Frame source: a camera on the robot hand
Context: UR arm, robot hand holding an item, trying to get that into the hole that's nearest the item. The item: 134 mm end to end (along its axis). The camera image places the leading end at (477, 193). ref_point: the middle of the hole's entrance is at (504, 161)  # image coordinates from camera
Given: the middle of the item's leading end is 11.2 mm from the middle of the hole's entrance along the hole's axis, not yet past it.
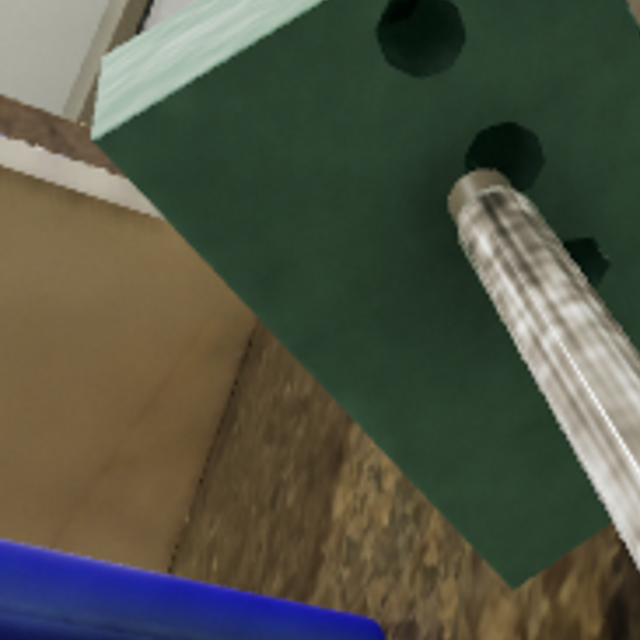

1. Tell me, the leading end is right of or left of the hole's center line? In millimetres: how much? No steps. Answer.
Left, 6.5 mm
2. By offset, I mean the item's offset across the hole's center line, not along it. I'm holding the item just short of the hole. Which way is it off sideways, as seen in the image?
Left.
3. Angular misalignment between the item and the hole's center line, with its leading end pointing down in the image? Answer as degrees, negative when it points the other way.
-12
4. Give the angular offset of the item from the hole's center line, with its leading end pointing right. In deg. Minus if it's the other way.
-4
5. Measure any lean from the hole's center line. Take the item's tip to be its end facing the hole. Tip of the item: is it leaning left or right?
Left.
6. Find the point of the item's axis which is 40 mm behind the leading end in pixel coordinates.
(601, 390)
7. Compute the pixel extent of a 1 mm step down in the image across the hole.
6.7
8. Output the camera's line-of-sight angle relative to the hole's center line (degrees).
24 degrees
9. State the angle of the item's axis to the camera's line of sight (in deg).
37 degrees
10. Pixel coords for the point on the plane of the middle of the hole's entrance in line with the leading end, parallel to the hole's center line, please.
(458, 164)
